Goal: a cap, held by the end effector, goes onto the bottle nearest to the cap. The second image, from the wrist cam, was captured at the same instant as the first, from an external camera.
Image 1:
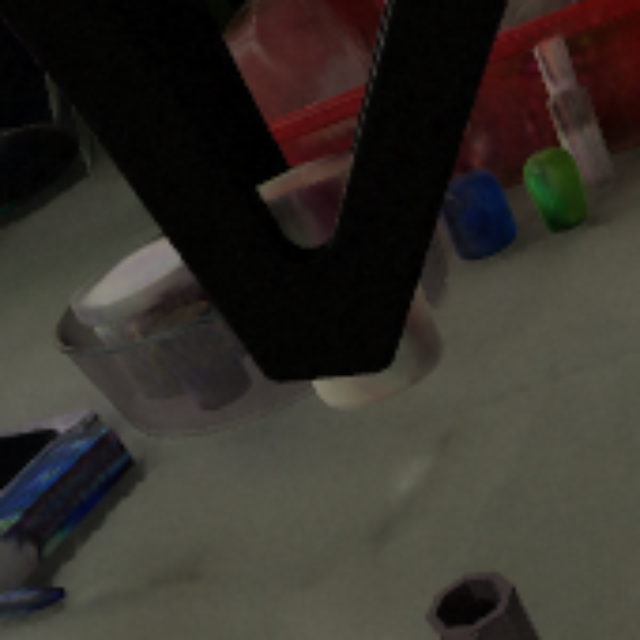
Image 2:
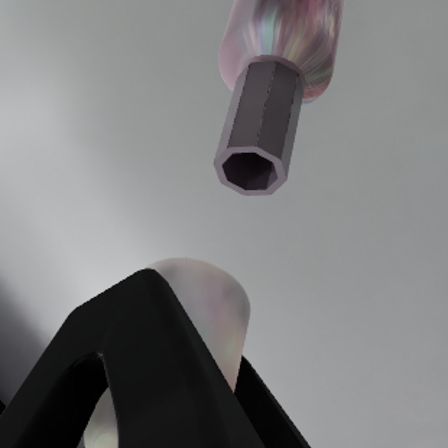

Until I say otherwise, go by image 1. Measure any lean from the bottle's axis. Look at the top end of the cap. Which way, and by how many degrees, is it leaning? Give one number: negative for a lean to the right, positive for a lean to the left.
-2.5°

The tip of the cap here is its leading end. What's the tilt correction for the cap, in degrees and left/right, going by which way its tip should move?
2.5° right

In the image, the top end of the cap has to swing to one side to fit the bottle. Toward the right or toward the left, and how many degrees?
Toward the left, 2.5°

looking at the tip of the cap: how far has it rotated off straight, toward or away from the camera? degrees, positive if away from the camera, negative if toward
-2.2°

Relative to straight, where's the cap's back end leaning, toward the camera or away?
It's leaning away from the camera.

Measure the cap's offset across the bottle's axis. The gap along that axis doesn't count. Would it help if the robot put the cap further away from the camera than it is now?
No

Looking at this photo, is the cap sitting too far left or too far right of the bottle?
It's sitting too far right.

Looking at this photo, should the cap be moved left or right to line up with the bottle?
It should be moved left.

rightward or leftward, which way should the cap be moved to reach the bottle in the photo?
leftward
